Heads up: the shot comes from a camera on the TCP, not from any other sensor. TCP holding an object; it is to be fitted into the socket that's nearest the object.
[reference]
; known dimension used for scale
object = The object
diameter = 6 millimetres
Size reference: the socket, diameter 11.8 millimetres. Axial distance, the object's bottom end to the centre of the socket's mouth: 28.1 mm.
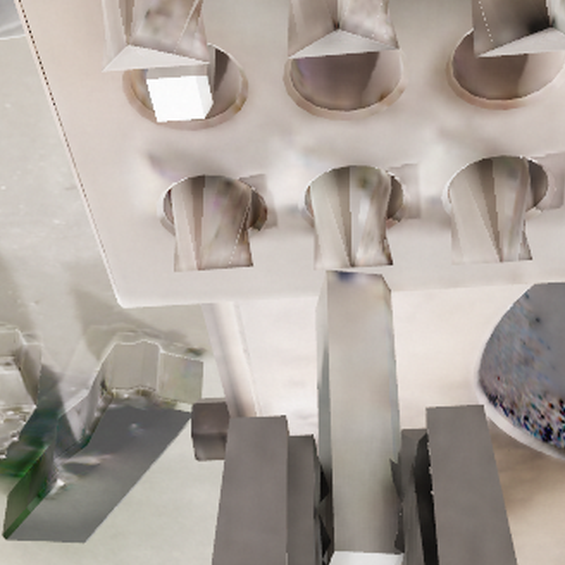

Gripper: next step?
It's lined up and straight, so slide it straight in.

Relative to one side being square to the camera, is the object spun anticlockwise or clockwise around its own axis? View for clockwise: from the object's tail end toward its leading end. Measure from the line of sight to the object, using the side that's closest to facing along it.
Clockwise
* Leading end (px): (353, 292)
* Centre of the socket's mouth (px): (346, 75)
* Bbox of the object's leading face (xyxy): [315, 269, 392, 314]
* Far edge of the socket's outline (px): (348, 117)
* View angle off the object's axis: 53 deg
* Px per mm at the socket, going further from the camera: 7.1
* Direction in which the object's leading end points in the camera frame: [-0.02, -0.80, 0.59]
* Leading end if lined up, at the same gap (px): (356, 293)
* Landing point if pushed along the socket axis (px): (343, 75)
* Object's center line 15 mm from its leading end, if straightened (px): (360, 438)
